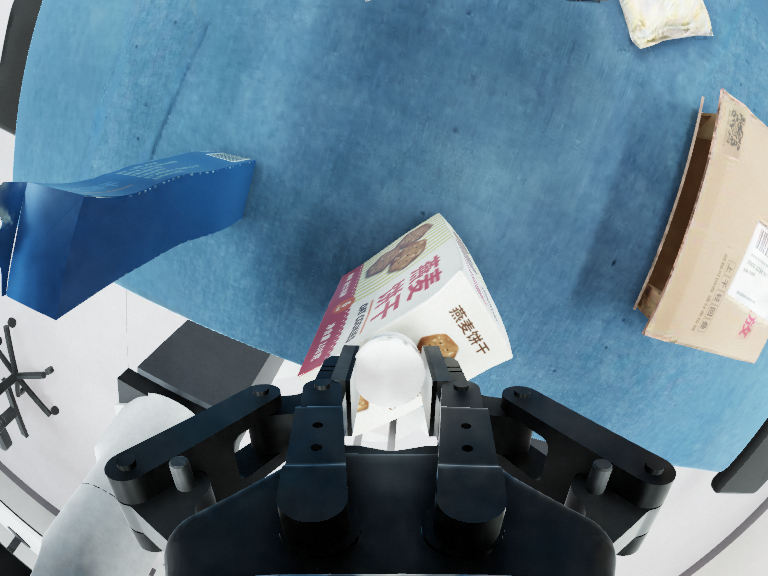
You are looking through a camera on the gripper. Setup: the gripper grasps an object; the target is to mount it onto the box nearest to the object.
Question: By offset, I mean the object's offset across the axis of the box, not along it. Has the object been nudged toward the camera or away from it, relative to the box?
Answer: Toward it

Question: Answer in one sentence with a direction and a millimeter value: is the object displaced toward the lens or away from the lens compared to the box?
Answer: It is displaced 20.6 mm toward the lens.

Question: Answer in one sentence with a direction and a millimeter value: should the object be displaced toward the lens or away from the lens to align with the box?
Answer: It should be displaced 20.6 mm away from the lens.

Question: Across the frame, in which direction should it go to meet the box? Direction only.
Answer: left

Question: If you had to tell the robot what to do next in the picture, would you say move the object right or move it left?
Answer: I'd say move it left.

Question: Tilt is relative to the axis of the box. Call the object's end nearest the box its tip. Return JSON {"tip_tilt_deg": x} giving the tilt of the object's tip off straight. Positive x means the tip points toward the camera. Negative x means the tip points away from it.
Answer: {"tip_tilt_deg": -19.3}
